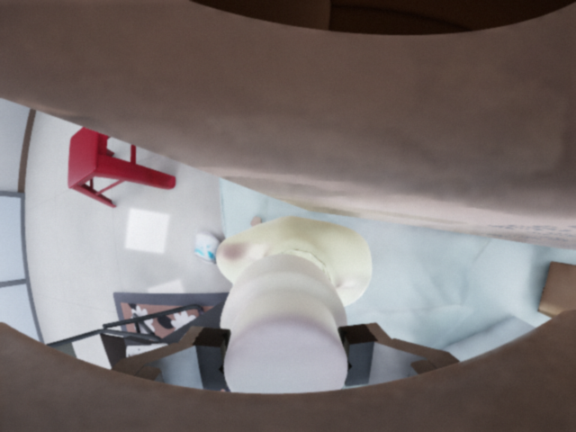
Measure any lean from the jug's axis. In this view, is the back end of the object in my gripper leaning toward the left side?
No
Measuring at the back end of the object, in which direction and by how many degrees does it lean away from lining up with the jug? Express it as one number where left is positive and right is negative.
-13.4°
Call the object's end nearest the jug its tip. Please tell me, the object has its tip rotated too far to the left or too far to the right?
Too far to the left.
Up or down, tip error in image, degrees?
Up 1.9°
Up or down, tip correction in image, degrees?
Down 1.9°
